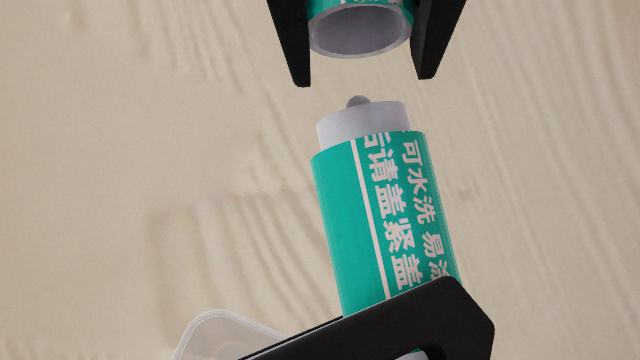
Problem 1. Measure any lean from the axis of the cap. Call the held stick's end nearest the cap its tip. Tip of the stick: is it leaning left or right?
Left.

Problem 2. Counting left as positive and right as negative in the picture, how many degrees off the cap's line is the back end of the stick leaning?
-6°

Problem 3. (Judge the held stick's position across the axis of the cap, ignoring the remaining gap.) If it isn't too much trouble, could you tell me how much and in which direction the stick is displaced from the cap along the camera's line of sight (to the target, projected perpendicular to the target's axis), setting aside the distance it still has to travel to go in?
1.7 mm toward the camera

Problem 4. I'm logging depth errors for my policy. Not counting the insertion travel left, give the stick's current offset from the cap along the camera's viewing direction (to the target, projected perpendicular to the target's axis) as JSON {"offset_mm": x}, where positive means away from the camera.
{"offset_mm": -1.7}

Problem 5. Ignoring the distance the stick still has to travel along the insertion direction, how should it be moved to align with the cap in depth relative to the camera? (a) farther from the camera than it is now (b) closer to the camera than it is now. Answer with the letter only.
a

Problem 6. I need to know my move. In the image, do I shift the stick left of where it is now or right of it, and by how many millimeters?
Right of it, 2.1 mm

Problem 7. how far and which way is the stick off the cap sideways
2.1 mm left

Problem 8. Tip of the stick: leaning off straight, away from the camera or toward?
Toward

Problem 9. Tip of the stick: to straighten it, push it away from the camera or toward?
Away
